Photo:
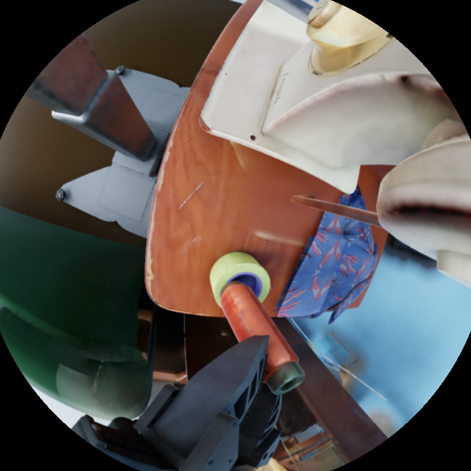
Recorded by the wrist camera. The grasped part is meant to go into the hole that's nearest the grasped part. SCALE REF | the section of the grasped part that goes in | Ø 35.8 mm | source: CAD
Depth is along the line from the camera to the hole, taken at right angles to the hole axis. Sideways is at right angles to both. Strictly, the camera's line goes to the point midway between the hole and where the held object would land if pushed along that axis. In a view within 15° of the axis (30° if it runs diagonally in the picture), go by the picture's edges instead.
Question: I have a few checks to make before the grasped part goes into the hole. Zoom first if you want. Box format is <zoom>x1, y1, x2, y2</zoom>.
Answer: <zoom>150, 220, 310, 380</zoom>
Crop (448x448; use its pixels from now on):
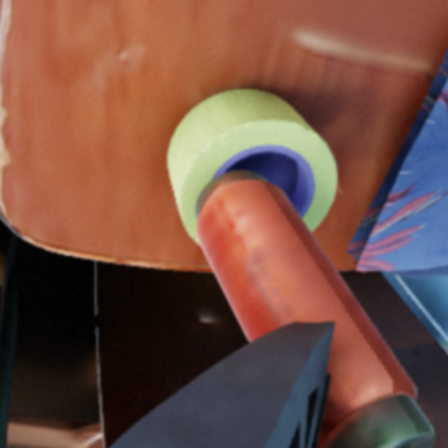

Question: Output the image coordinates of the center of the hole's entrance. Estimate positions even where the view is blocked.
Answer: [262, 196]

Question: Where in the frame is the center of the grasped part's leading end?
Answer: [235, 206]

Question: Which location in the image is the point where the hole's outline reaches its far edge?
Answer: [279, 230]

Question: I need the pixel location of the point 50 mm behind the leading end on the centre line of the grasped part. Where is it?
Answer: [285, 287]

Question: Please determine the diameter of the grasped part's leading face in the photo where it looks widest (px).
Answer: 82 px

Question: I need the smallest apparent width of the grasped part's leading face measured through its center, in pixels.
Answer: 66 px

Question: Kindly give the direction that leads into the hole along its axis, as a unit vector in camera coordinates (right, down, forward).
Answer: [-0.25, -0.24, 0.94]

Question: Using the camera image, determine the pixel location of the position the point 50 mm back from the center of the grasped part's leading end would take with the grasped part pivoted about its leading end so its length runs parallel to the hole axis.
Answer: [275, 291]

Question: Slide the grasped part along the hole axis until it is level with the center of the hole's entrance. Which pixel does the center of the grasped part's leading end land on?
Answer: [234, 203]

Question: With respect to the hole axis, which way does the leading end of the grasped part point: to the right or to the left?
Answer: left

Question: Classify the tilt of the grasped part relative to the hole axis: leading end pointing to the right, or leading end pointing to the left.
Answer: left
